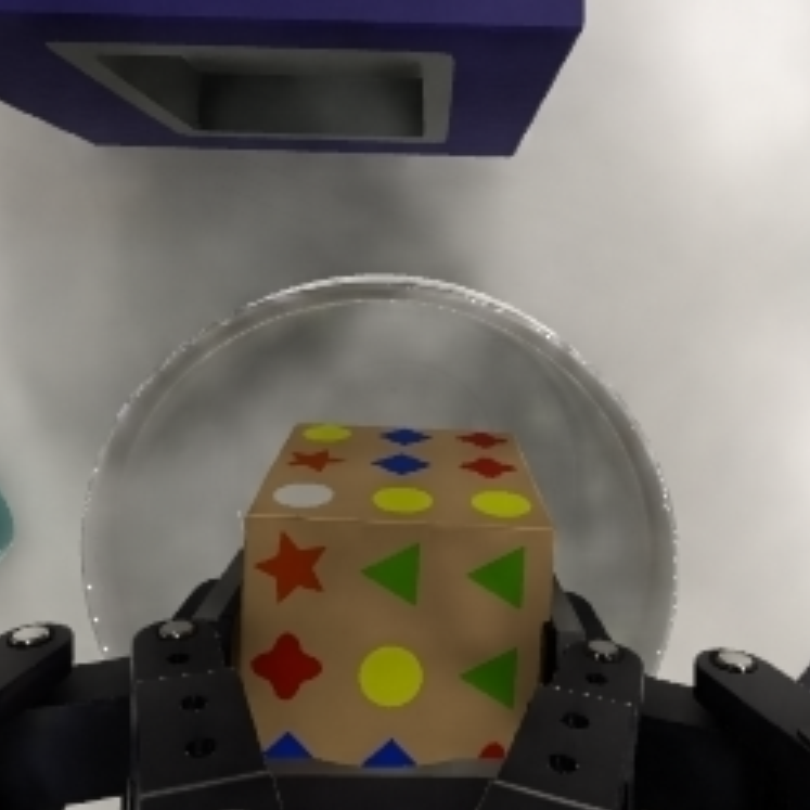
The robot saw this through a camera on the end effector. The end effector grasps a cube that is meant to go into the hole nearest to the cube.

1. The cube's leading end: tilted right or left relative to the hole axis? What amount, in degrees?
0°

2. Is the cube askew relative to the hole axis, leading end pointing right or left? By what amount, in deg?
0°

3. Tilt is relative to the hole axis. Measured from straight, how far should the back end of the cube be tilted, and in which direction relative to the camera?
8°, toward the camera

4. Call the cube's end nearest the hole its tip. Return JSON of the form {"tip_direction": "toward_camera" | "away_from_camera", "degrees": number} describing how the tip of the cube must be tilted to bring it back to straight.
{"tip_direction": "away_from_camera", "degrees": 8}
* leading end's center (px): (402,462)
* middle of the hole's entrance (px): (287,103)
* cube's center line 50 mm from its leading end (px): (394,692)
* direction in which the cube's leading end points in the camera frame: [0.04, -1.00, -0.08]
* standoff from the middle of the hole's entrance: 74.0 mm
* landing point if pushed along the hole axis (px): (414,108)
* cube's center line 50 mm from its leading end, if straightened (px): (394,711)
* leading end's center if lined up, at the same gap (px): (272,458)
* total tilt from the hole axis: 8°
